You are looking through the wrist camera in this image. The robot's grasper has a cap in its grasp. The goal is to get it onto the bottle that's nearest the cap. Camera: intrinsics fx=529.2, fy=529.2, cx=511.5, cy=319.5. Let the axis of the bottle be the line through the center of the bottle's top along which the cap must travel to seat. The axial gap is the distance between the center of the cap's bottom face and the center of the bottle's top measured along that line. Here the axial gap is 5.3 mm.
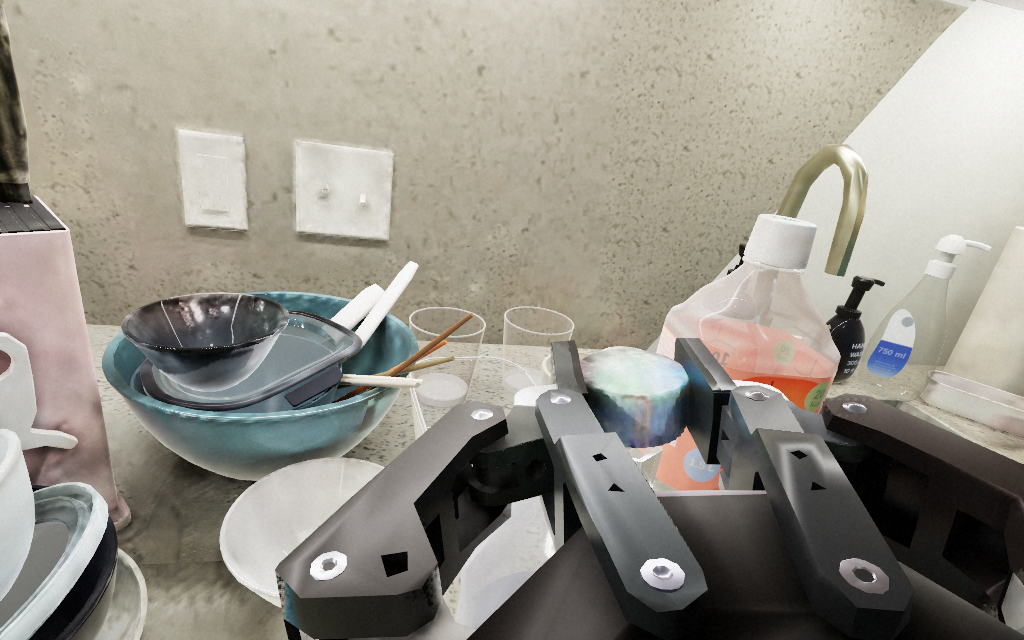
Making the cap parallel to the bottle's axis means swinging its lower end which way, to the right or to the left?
left

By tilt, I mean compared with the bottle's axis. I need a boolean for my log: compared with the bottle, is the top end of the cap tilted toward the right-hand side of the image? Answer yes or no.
no

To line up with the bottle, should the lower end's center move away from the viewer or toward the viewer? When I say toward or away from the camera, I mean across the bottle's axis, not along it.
toward

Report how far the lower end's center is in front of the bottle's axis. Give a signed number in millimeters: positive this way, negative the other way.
-2

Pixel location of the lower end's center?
(628, 417)

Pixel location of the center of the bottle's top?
(617, 433)

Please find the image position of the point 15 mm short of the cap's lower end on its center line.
(631, 372)

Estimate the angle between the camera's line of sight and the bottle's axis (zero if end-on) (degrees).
59°

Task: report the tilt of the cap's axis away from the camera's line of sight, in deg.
60°

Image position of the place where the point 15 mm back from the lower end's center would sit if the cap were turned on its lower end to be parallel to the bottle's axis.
(639, 374)

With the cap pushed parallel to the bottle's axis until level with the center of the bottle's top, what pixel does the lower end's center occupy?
(624, 432)

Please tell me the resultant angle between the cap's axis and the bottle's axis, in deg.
10°
